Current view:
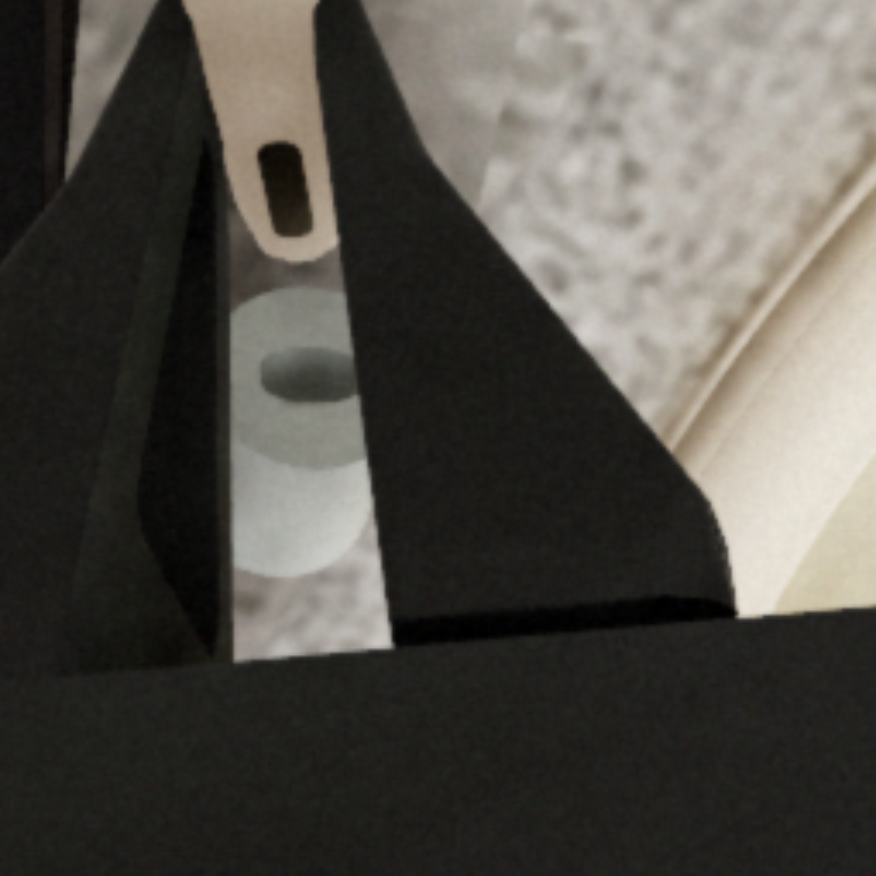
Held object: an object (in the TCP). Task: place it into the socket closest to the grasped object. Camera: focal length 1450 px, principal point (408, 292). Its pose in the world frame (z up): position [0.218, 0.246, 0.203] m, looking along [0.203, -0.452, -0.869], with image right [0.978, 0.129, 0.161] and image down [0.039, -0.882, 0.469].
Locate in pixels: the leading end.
(301, 250)
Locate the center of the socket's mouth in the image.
(311, 374)
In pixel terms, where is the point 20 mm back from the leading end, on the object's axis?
(282, 149)
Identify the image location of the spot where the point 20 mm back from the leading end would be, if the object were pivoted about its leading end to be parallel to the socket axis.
(326, 147)
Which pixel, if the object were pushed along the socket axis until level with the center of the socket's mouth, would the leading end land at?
(276, 356)
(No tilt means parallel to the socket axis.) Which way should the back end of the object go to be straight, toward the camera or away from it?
Away from the camera, by 4°.
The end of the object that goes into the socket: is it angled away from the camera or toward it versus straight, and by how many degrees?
Away from the camera, 4°
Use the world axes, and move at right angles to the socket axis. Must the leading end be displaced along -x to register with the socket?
No
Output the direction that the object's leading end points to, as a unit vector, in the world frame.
[0.23, -0.84, -0.50]
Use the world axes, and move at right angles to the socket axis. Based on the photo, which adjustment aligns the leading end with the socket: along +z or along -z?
+z
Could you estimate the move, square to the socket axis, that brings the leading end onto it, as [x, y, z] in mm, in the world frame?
[4.5, -1.3, 2.3]
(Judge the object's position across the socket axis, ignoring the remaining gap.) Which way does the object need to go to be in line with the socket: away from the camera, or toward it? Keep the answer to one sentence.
It needs to go toward the camera.
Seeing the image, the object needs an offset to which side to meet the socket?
The right
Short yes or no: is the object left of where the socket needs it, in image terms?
Yes
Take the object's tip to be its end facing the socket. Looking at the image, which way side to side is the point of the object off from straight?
Right
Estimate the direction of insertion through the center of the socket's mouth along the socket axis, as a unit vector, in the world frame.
[0.00, -0.87, -0.50]
